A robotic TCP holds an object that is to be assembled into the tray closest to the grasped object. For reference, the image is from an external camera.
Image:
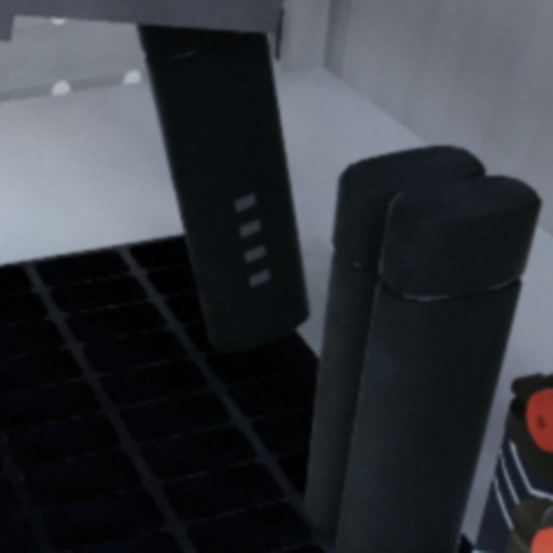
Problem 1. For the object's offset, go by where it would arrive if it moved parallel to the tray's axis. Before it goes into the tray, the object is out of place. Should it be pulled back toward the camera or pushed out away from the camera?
Pulled back

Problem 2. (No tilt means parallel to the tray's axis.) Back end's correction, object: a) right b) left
a

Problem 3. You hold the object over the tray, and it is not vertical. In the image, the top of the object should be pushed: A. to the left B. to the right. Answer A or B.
B

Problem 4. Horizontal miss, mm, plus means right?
2 mm

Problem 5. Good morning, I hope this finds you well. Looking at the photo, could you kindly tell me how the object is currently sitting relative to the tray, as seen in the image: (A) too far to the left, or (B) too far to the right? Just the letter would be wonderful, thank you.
B

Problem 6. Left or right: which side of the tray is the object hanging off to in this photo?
right

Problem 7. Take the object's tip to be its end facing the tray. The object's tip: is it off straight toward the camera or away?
Away, by 7.6°.

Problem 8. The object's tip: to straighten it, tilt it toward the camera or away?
Toward, by 7.6°.
